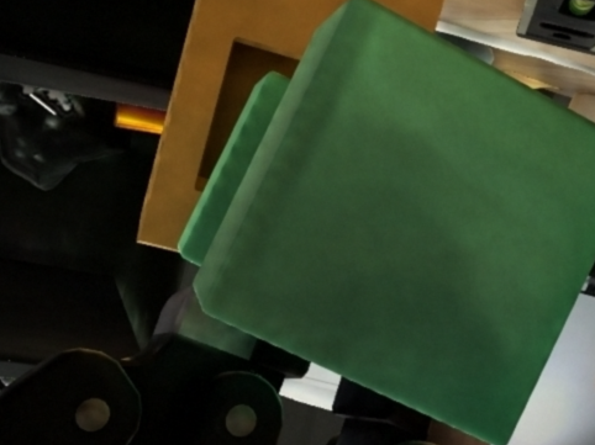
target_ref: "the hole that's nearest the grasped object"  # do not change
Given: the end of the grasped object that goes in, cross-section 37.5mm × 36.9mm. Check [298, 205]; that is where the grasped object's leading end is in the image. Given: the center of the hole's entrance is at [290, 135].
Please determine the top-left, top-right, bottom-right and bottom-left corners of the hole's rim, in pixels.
[234, 35], [387, 80], [342, 228], [193, 189]
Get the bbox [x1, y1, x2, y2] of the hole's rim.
[193, 35, 387, 228]
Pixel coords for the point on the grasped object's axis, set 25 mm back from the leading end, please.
[327, 210]
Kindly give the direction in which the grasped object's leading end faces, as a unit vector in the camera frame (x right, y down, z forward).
[-0.15, -0.06, 0.99]
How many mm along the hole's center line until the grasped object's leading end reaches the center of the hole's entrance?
Hard to tell from nearly end-on: roughly 33 to 52 mm. A look from the side would settle it.
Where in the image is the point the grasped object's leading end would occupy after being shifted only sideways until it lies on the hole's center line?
[318, 152]
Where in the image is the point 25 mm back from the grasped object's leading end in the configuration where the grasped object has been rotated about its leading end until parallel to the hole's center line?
[322, 232]
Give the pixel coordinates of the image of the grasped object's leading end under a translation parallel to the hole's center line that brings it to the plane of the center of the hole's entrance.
[274, 178]
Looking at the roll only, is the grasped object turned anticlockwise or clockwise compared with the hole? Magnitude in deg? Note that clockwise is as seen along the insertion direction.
12° clockwise
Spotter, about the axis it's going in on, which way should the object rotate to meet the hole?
Counterclockwise
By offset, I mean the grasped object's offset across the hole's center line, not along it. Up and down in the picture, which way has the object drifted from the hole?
Down
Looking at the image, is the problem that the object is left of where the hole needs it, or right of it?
It's left of it.
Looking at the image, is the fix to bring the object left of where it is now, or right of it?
The fix is to bring it right.
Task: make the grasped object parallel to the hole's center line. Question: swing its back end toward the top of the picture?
No
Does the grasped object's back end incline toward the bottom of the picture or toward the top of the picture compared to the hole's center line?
Up
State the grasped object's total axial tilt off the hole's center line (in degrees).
9
